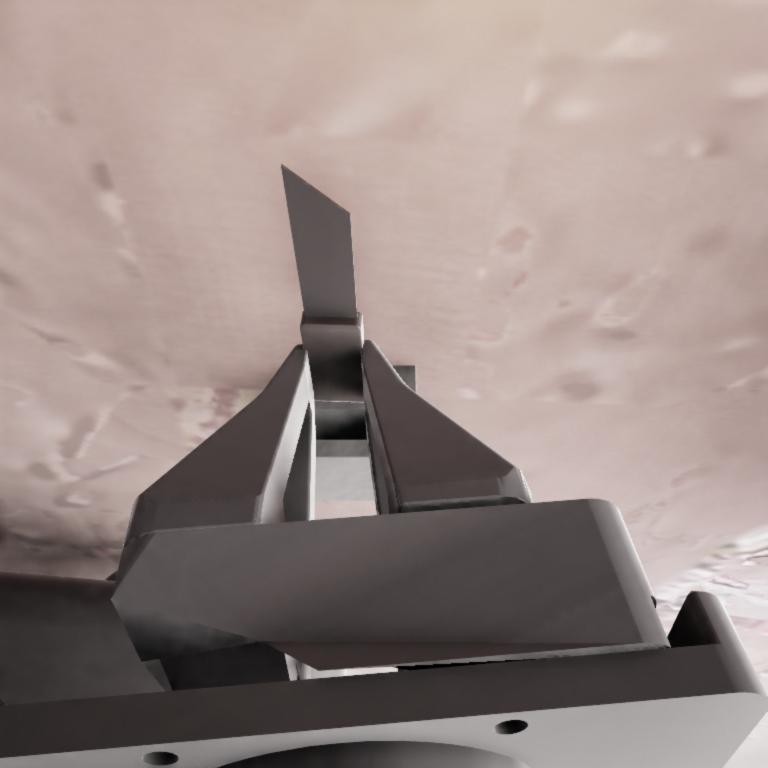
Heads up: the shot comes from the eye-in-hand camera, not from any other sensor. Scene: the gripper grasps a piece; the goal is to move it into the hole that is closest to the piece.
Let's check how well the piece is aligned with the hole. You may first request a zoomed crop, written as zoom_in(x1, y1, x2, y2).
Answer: zoom_in(260, 240, 520, 500)
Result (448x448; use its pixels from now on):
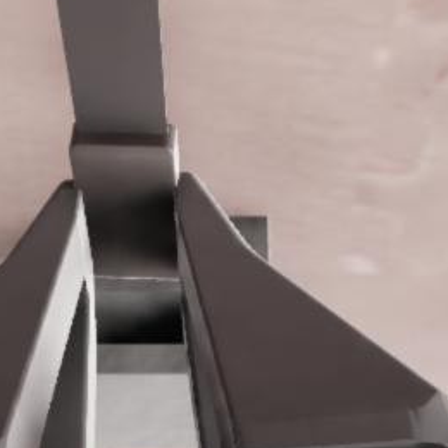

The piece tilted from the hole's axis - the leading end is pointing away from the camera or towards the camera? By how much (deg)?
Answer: 0°

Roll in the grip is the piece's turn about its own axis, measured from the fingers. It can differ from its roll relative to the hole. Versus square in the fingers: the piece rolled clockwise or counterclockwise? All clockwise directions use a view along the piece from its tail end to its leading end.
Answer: clockwise

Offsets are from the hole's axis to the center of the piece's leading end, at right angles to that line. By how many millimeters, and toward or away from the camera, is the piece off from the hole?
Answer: 3.2 mm toward the camera.

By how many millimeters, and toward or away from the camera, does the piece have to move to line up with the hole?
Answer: 3.2 mm away from the camera.

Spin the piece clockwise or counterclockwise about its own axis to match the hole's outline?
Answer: counterclockwise

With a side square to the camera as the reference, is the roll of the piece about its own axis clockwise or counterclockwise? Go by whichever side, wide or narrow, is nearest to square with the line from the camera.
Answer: clockwise
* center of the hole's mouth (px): [144, 317]
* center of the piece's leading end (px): [137, 267]
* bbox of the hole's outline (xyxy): [83, 291, 203, 344]
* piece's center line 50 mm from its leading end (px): [109, 18]
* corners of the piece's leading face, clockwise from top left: [93, 252], [184, 255], [182, 282], [89, 279]
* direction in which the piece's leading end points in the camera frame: [0.02, 0.60, 0.80]
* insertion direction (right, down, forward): [0.02, 0.60, 0.80]
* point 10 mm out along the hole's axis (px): [140, 282]
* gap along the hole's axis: 18.5 mm
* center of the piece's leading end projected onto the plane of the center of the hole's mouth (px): [145, 333]
